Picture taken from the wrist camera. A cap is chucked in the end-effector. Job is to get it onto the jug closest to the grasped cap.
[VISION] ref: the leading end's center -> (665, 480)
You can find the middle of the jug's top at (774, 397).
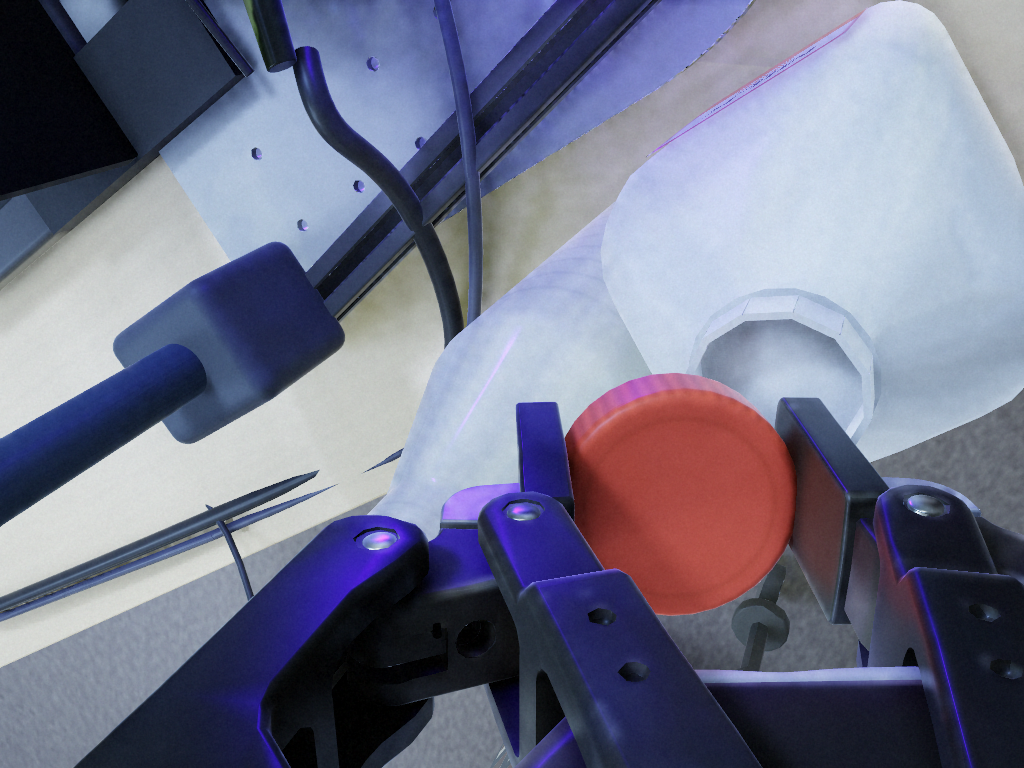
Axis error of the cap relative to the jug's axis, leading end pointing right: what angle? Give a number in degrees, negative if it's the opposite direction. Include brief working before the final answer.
Leading end at (665, 480)
10 mm back along its center line: (675, 502)
If it were straight, that would be at (652, 509)
The difference has a component of 19.7 px right
At about 6.15 px/mm, that's 19.7 / 6.15 = 3.2 mm
Its back end leans asin(3.2 / 10) = 19° that way, so its leading end points left
Answer: -19

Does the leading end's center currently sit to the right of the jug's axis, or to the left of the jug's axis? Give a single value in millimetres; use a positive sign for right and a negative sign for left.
-12.2

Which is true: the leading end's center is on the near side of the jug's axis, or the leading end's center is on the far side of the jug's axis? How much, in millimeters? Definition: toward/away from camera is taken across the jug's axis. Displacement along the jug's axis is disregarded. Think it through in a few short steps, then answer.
Leading end at (665, 480), jug at (774, 397)
Gap along the axis ≈ 21.4 mm
Pushed straight on, it lands at (691, 426)
Its miss has a component of 57.5 px to the far side
Scale that way ≈ 4.7 px/mm
Offset = 57.5 / 4.7 = 12.2 mm
Answer: Far side, 12.2 mm

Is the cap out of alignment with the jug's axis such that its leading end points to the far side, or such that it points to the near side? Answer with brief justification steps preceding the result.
Leading end at (665, 480)
10 mm back along its center line: (675, 502)
If it were straight, that would be at (652, 509)
The difference has a component of 12.6 px to the near side
At about 5.03 px/mm, that's 12.6 / 5.03 = 2.5 mm
Its back end leans asin(2.5 / 10) = 14° that way, so its leading end points to the far side
Answer: Far side

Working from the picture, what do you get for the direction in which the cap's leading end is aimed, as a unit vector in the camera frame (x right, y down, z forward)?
[-0.01, -0.27, 0.96]

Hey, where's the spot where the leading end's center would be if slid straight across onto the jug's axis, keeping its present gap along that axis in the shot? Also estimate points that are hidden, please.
(756, 450)

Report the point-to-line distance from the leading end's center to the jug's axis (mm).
17.3 mm
